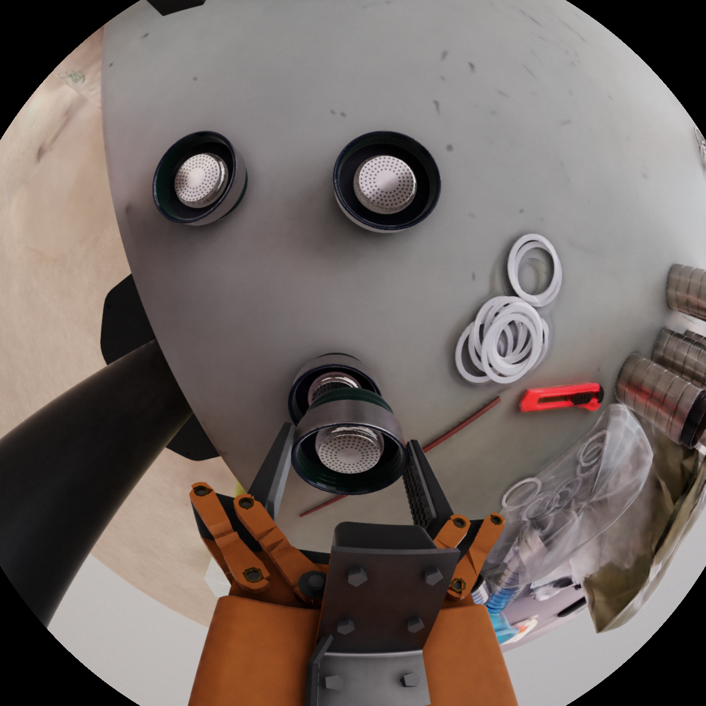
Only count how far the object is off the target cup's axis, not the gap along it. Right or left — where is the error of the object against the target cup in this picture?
Right
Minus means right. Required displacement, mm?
10.4 mm
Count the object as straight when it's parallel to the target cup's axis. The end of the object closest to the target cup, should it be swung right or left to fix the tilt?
It should be swung left.
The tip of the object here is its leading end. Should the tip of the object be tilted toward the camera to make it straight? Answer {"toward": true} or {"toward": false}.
{"toward": false}
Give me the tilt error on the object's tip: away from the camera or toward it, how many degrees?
Toward the camera, 11°
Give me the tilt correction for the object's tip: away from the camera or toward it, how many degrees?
Away from the camera, 11°
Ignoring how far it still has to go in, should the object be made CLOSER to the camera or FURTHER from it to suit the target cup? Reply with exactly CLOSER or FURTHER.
CLOSER
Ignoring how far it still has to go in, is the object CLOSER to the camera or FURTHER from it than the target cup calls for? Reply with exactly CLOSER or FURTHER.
FURTHER
